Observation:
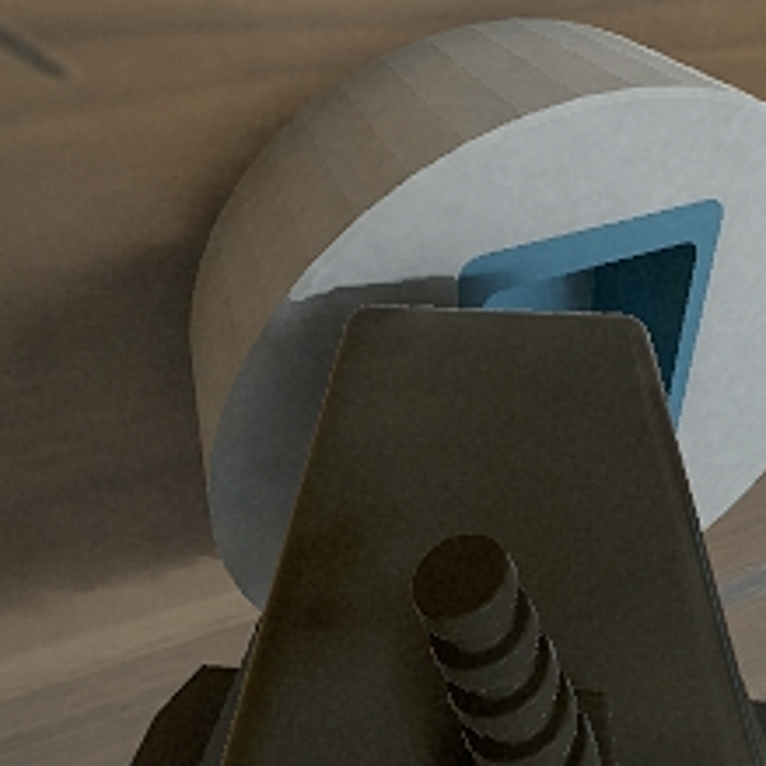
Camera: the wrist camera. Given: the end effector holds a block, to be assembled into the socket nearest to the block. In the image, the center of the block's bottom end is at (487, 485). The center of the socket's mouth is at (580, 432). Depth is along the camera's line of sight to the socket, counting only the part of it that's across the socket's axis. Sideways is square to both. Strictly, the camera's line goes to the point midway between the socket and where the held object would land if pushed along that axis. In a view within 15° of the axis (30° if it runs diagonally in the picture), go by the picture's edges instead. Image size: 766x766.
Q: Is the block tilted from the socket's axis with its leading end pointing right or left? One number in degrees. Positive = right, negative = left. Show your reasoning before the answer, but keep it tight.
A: Leading end at (487, 485)
20 mm back along its center line: (484, 659)
If it were straight, that would be at (570, 641)
The difference has a component of 81.7 px left
At about 10.45 px/mm, that's 81.7 / 10.45 = 7.8 mm
Its rear end leans asin(7.8 / 20) = 23° that way, so its leading end points right
So: 23
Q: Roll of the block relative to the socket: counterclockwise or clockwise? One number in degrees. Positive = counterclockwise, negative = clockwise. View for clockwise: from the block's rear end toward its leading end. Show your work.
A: Across its leading end, its midline runs from (368, 480) to (608, 491)
Matched to the socket, that would run from (369, 482) to (608, 488)
So it's rolled about 2° clockwise
So: -2
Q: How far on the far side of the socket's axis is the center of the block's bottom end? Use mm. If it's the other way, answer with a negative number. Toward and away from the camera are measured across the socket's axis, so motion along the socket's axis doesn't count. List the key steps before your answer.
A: Leading end at (487, 485), socket at (580, 432)
Gap along the axis ≈ 9.2 mm
Pushed straight in, it lands at (459, 432)
Its miss has a component of 66.0 px to the near side
Scale that way ≈ 4.5 px/mm
Offset = 66.0 / 4.5 = 14.7 mm
So: -14.7
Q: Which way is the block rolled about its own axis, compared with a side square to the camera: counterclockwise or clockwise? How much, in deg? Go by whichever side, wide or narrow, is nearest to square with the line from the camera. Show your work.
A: Across its leading end, its midline runs from (368, 480) to (608, 491)
Square to the camera, that would run from (369, 481) to (608, 489)
So it's rolled about 1° clockwise
So: 1 degree clockwise
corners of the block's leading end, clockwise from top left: (349, 295), (646, 306), (582, 615), (382, 605)
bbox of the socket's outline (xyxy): [481, 238, 700, 585]
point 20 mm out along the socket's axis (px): (663, 546)
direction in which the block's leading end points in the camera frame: [0.05, -0.57, 0.82]
